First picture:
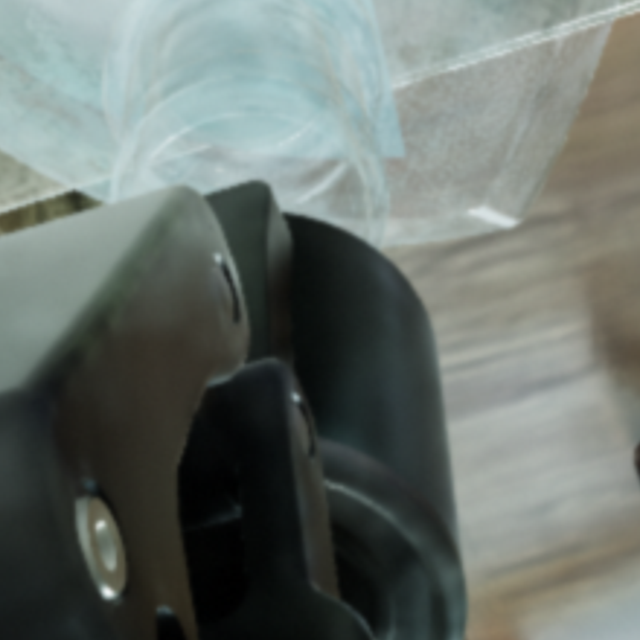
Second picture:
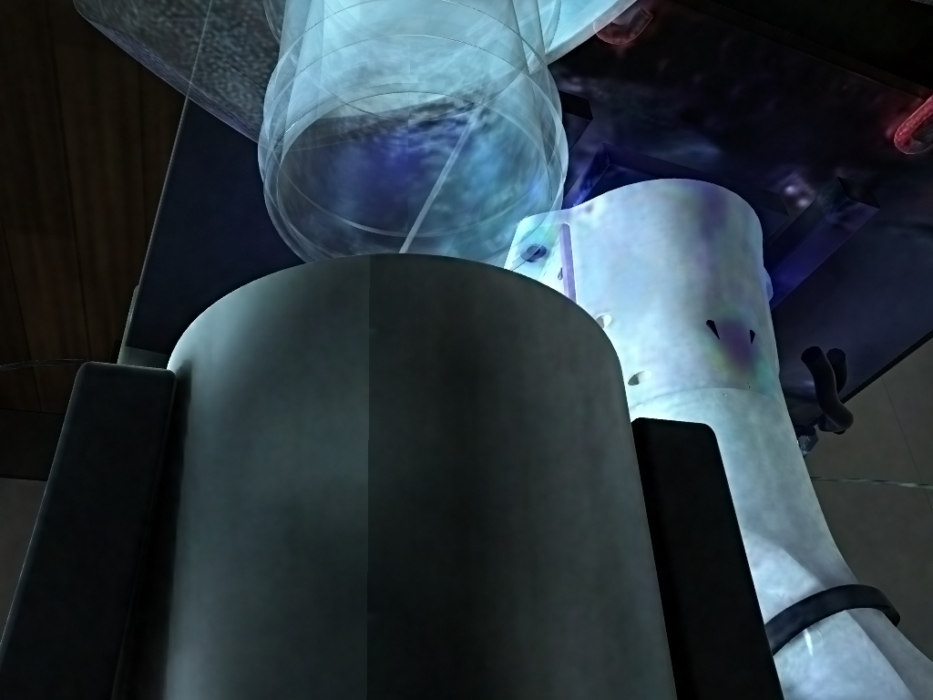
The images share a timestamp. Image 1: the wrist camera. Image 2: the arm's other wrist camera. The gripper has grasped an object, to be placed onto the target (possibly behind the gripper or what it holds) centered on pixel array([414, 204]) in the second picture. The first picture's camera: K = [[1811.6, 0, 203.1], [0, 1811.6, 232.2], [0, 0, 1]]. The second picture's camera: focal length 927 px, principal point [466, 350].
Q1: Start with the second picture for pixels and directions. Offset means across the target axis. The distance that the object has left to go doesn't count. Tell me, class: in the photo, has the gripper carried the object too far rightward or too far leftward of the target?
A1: It has carried it too far leftward.

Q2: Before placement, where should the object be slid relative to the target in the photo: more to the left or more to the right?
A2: It should be slid more to the right.

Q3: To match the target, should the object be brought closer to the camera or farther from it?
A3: Farther
